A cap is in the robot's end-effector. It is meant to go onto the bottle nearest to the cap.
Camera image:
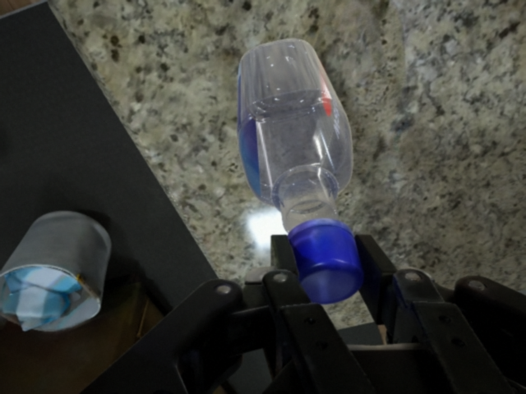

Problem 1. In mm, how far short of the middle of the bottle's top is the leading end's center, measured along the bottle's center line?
7.9 mm

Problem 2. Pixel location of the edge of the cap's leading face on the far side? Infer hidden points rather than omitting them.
[323, 262]

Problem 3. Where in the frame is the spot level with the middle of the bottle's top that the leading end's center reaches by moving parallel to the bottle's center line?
[316, 229]

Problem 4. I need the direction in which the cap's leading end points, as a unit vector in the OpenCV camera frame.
[-0.04, -0.67, 0.74]

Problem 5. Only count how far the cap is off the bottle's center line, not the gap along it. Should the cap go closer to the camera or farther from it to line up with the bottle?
Closer

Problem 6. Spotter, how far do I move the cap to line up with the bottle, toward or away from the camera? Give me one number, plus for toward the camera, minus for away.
+6.9 mm

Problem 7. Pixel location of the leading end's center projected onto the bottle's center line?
[312, 231]

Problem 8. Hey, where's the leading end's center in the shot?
[318, 242]

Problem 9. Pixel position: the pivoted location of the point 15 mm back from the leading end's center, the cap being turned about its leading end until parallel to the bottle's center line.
[324, 267]

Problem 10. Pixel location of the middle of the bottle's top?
[310, 219]

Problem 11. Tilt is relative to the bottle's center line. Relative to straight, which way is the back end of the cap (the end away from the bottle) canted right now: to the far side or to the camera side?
Far side

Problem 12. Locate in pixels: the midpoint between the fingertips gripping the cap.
[318, 254]
